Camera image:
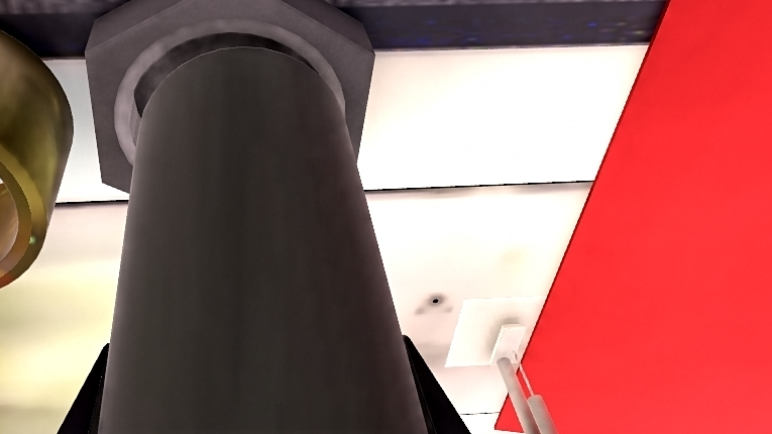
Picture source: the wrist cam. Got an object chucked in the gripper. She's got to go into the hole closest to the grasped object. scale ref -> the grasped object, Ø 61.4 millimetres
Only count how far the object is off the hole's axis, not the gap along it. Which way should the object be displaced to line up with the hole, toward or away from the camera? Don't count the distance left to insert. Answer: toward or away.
toward

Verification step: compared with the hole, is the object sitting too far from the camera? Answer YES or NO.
YES

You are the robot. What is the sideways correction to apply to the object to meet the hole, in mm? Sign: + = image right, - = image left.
-3.4 mm

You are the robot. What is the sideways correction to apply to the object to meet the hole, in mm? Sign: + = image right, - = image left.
-3.4 mm

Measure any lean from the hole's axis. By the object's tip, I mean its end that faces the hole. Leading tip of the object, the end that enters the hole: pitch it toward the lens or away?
Toward the lens

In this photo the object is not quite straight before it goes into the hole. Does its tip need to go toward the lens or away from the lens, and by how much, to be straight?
Toward the lens, 5°

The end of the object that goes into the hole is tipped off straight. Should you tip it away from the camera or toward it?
toward
